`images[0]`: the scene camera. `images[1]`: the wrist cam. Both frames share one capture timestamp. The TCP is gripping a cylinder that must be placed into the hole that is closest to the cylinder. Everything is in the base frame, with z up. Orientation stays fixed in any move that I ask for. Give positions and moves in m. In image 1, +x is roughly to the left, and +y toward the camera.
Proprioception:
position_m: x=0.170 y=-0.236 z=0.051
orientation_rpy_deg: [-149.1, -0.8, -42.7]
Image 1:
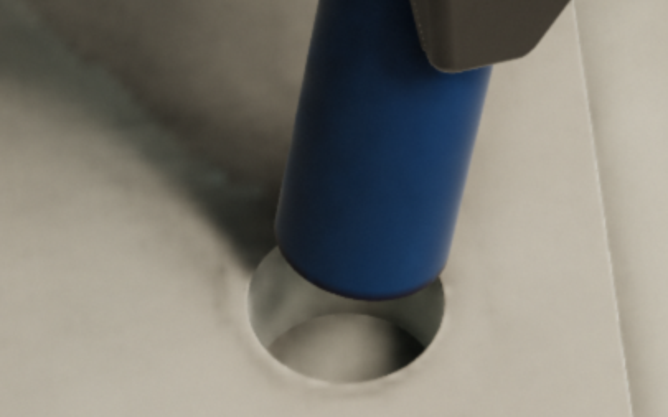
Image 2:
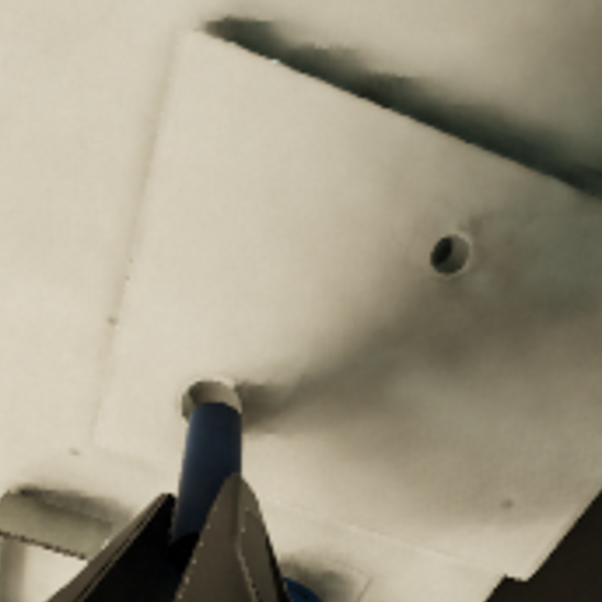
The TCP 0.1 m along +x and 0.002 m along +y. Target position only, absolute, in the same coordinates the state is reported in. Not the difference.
x=0.270 y=-0.234 z=0.051

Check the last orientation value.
[-149.1, -0.8, -42.7]
